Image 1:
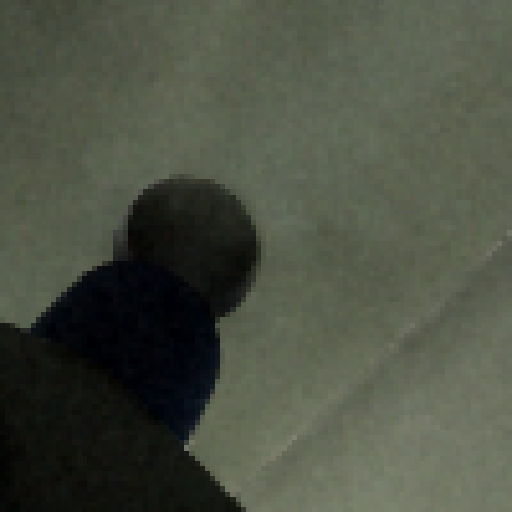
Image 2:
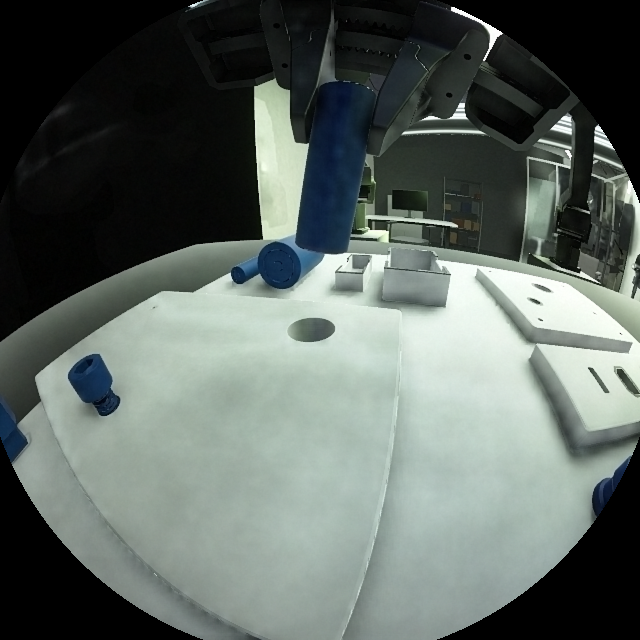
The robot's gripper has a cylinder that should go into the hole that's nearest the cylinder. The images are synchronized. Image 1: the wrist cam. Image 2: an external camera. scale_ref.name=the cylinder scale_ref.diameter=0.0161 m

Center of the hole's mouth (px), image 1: (185, 251)
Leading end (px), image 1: (136, 346)
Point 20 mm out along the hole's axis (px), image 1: (171, 283)
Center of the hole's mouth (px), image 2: (310, 328)
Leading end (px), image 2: (321, 246)
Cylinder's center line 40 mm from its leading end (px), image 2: (343, 118)
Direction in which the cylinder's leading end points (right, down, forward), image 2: [-0.15, 0.84, 0.53]
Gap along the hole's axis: 28.4 mm
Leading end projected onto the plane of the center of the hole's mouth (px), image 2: (324, 328)
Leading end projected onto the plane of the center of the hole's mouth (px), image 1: (163, 288)
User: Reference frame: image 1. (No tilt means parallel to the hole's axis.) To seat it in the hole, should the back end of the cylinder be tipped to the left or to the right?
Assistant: right
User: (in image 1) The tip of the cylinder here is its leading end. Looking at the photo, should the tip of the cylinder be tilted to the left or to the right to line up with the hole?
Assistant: To the left.
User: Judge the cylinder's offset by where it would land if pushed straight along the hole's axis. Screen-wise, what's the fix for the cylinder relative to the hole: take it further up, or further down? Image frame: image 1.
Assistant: Take it further up on the screen.
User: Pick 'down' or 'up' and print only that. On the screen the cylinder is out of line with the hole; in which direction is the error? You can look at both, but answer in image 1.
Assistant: down
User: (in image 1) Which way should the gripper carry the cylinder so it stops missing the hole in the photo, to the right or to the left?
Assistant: It should carry it to the right.
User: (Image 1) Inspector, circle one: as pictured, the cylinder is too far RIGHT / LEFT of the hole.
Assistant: Left
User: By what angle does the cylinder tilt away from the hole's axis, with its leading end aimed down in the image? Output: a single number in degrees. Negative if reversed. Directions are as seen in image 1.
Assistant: -8
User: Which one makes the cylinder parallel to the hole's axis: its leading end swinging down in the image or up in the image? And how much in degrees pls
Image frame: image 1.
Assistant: Down, 8 deg
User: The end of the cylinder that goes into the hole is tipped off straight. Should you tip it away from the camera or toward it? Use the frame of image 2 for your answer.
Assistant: toward
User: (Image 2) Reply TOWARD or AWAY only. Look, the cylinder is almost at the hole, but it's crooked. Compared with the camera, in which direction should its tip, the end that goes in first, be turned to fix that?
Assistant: TOWARD
